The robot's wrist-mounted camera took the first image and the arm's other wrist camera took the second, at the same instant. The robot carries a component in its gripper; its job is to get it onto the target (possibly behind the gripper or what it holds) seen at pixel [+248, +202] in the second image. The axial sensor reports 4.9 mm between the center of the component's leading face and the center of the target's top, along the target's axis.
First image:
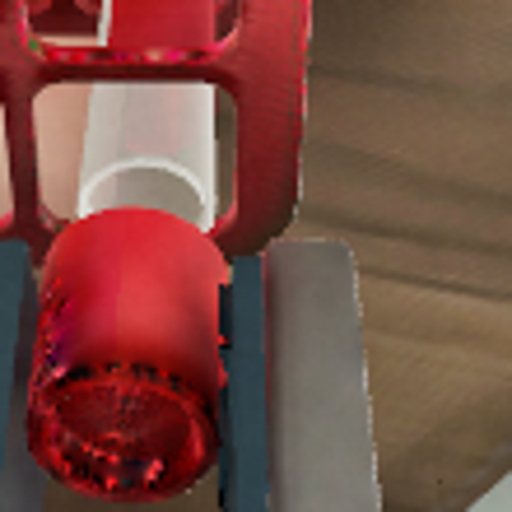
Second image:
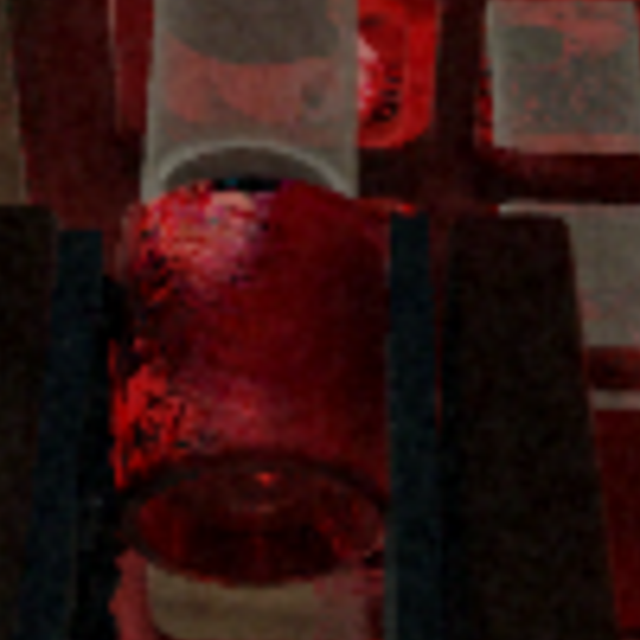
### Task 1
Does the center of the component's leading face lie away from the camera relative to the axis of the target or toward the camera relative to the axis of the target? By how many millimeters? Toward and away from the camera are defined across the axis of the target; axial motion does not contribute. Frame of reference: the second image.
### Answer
2.2 mm toward

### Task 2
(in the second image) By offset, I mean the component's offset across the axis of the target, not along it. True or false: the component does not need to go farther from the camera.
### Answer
False

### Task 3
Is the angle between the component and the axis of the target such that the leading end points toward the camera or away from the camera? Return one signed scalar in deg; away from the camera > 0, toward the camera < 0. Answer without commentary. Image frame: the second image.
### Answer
-1

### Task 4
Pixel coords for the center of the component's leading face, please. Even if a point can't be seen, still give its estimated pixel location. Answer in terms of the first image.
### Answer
(135, 274)

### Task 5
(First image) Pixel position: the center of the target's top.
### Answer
(145, 211)

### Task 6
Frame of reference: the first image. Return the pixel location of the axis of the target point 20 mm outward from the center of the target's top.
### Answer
(135, 412)

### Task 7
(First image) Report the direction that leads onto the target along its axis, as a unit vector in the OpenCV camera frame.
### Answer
[0.07, -0.55, 0.83]

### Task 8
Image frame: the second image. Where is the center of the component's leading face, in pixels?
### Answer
(257, 252)

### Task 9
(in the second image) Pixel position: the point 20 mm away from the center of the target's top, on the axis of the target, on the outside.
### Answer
(234, 524)

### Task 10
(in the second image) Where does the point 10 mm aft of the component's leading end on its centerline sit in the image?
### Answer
(254, 417)

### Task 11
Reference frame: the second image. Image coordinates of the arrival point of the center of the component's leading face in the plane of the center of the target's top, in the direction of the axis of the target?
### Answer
(260, 178)

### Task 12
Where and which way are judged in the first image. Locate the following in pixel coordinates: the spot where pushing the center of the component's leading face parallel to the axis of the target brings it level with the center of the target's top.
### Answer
(138, 231)

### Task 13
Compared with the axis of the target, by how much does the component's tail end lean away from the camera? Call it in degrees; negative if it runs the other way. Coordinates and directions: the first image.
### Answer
-1

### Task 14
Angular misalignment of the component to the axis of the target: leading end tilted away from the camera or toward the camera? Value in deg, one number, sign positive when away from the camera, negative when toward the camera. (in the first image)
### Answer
1
